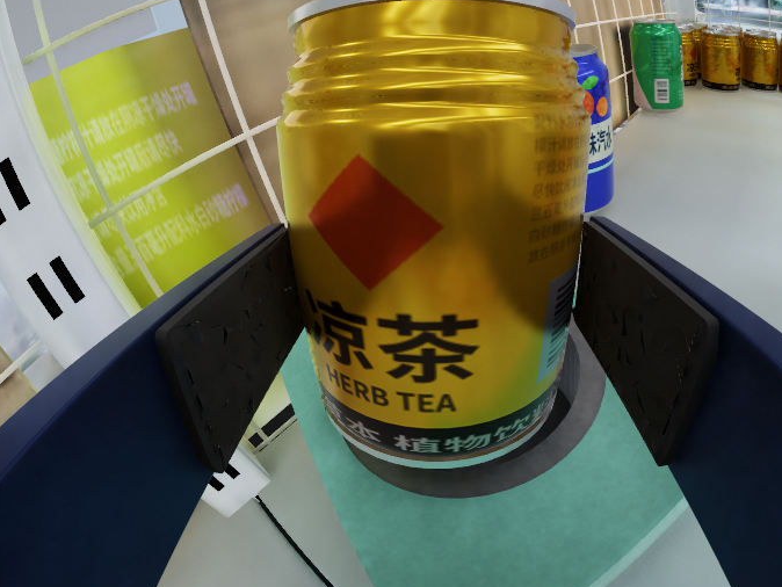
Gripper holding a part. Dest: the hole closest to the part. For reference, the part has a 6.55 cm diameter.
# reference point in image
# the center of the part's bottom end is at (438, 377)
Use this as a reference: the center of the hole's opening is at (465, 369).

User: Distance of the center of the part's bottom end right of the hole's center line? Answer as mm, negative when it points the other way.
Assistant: -8.2
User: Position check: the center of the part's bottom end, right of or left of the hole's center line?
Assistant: Left
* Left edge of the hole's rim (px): (358, 400)
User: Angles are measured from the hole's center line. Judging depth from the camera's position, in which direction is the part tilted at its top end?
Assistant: Away from the camera's position
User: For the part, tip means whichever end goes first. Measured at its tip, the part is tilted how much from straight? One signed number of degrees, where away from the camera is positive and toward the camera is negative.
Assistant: -9°
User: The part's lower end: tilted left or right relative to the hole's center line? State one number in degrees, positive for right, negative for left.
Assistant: -13
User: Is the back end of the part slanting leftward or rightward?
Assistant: It slants rightward.
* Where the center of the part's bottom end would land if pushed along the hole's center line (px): (445, 397)
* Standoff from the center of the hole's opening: 9.5 mm
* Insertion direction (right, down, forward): [0.21, 0.80, 0.56]
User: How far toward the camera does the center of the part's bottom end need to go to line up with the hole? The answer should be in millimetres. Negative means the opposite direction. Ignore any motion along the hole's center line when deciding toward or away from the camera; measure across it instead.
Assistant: -8.1
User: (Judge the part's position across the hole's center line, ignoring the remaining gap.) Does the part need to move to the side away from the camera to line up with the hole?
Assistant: Yes
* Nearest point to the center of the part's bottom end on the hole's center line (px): (460, 348)
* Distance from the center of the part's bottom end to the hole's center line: 11.5 mm
